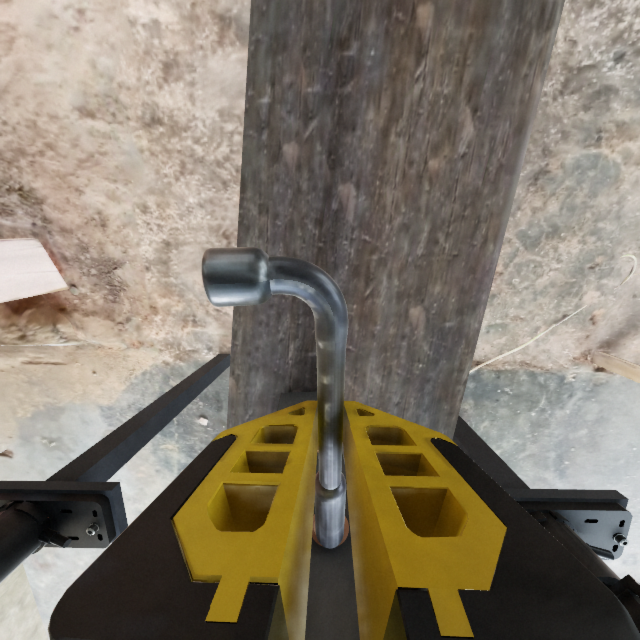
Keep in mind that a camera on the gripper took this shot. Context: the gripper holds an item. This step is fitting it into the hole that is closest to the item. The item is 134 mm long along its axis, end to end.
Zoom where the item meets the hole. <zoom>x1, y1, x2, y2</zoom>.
<zoom>260, 430, 440, 610</zoom>
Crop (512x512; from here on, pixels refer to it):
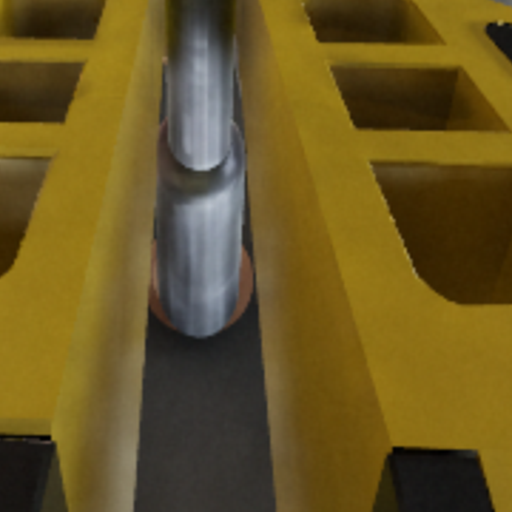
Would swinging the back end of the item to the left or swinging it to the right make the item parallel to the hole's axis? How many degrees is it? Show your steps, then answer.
Leading end at [198, 288]
50 mm back along its center line: [193, 89]
If it were straight, that would be at [197, 29]
The difference has a component of 4.0 px to the left
At about 6.66 px/mm, that's 4.0 / 6.66 = 0.6 mm
Its back end leans asin(0.6 / 50) = 1° that way, so its leading end points to the right
Answer: 1° right
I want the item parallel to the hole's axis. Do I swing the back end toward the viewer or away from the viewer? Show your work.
If it were straight, the item would be seen about 37° from end-on
It's seen about 25° from end-on
Its back end leans 37 - 25 = 12° toward the viewer, so its leading end points away from the viewer
Answer: away
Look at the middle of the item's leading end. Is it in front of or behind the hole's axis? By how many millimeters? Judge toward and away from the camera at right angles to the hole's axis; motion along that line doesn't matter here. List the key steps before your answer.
Leading end at [198, 288], hole at [197, 273]
Gap along the axis ≈ 2.2 mm
Pushed straight in, it lands at [198, 298]
Its miss has a component of 25.0 px toward the viewer
Scale that way ≈ 6.11 px/mm
Offset = 25.0 / 6.11 = 4.1 mm
Answer: 4.1 mm in front
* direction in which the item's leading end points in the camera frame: [0.03, 0.92, 0.39]
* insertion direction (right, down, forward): [0.01, 0.98, 0.18]
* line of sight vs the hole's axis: 38°
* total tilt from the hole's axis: 13°
